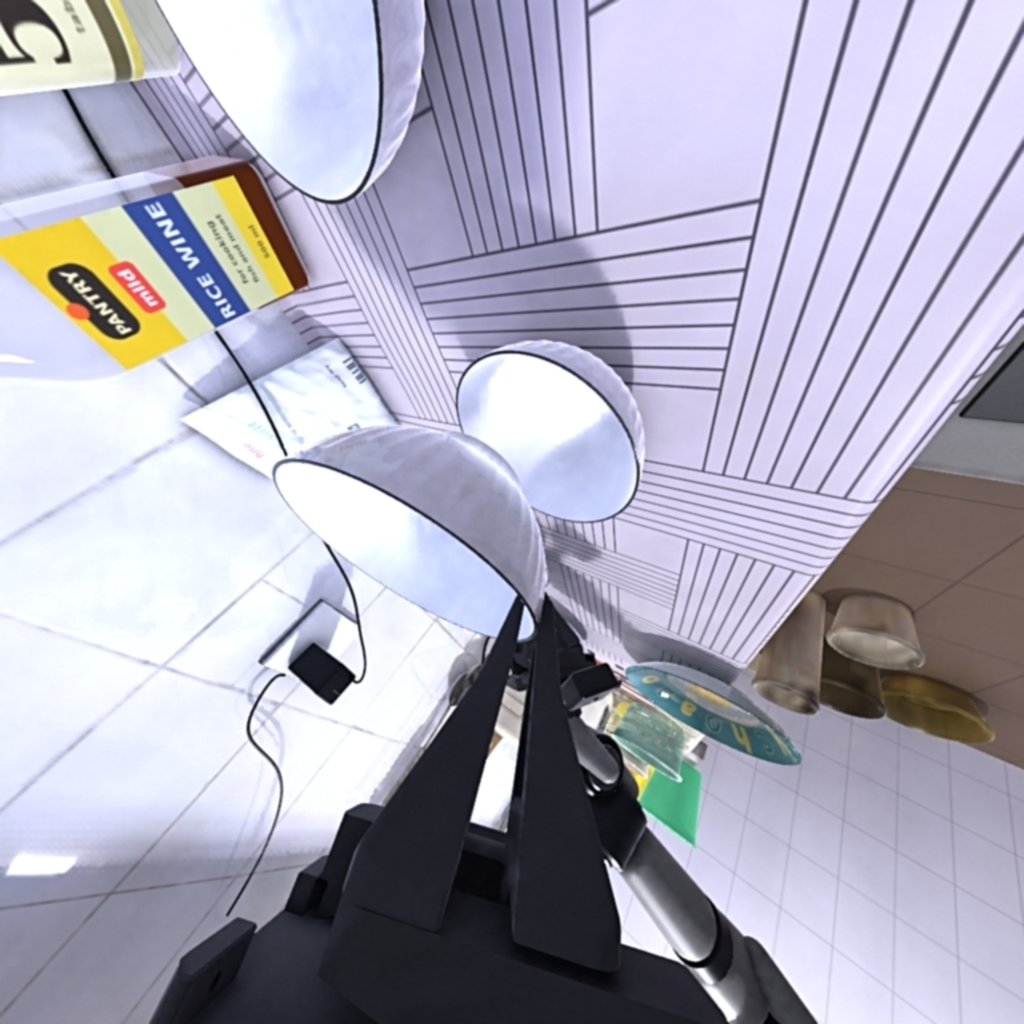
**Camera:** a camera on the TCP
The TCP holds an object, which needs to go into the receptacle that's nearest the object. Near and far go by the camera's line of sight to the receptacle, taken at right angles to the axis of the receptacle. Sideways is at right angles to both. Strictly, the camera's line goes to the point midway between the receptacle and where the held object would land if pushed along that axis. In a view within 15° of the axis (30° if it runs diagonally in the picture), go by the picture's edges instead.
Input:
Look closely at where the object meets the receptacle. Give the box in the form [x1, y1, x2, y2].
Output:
[290, 150, 860, 720]
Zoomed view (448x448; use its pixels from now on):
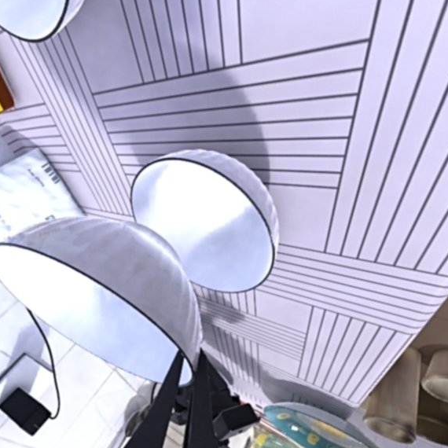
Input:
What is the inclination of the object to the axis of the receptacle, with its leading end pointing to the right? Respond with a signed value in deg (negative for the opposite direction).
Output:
-6
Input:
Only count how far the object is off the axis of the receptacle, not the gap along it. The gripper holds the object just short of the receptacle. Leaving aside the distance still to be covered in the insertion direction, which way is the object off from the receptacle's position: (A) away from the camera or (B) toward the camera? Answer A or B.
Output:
B
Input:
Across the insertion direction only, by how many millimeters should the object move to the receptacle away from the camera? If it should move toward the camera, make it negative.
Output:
+5.0 mm
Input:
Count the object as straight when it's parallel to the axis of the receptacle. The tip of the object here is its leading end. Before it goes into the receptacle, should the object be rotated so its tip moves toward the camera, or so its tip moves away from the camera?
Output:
It should be rotated so its tip moves toward the camera.
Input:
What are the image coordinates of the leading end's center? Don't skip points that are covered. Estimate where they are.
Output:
[143, 256]
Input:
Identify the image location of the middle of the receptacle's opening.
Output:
[194, 237]
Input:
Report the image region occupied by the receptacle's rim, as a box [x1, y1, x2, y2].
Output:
[131, 160, 272, 291]
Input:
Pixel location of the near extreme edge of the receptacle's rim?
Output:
[240, 191]
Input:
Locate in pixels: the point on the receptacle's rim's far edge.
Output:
[167, 264]
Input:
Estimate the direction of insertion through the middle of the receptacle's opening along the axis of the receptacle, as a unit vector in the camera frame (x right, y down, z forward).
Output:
[0.55, -0.71, 0.45]
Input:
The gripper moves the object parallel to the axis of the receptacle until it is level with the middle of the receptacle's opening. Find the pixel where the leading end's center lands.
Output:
[178, 217]
